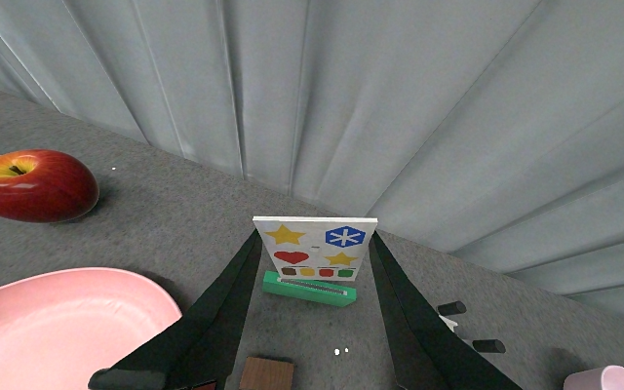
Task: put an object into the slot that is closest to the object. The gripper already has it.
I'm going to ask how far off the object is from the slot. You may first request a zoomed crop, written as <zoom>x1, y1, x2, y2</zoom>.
<zoom>240, 160, 440, 360</zoom>
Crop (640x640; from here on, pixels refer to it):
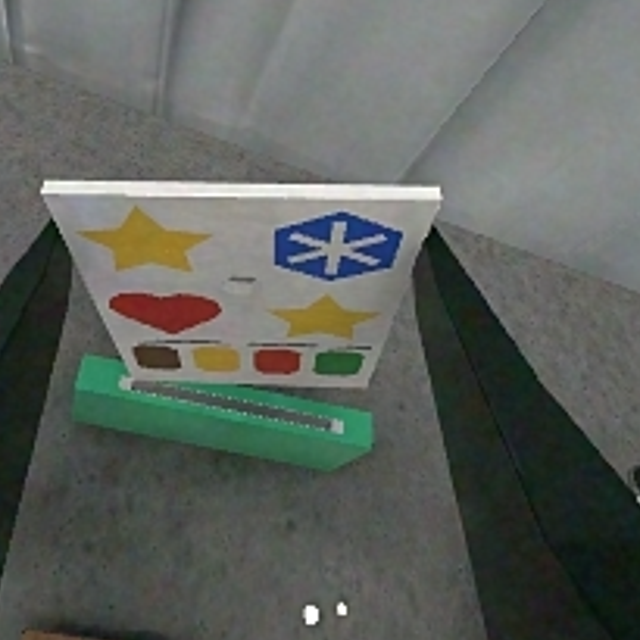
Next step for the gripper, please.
Swing the object's back end 14.7° to the right and 2.2° toward the bottom of the picture, pivoting on its leading end. Roll it 4.7° clockwise, as seen from its back end. Move the object 0.27 cm to the right. Then slide it straight in.
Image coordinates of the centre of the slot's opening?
(233, 405)
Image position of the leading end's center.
(248, 379)
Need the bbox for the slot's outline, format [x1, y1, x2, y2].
[130, 378, 332, 430]
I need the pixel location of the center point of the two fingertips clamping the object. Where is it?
(241, 221)
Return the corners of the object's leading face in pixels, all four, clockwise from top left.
(134, 370), (364, 378), (365, 388), (133, 380)
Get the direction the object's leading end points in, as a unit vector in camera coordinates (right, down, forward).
[0.04, 0.66, 0.75]
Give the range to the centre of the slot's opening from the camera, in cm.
23.6 cm
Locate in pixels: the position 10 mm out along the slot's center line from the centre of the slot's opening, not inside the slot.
(239, 397)
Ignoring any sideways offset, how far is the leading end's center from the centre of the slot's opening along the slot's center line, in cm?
Can't tell exactly from this far: roughly 2.10 to 4.50 cm. A closer look would help.
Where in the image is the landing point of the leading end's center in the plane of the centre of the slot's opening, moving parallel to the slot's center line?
(226, 405)
